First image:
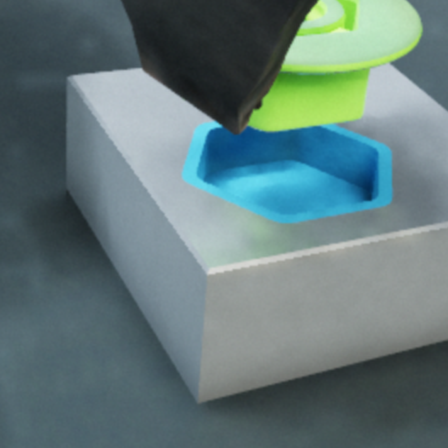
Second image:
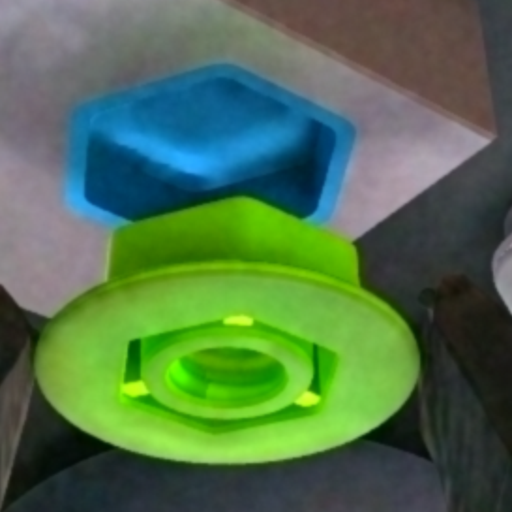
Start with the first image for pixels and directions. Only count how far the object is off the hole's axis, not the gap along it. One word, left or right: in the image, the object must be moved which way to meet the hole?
right
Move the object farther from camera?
Yes
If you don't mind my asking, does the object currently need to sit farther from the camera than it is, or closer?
farther
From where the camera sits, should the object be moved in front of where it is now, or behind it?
behind
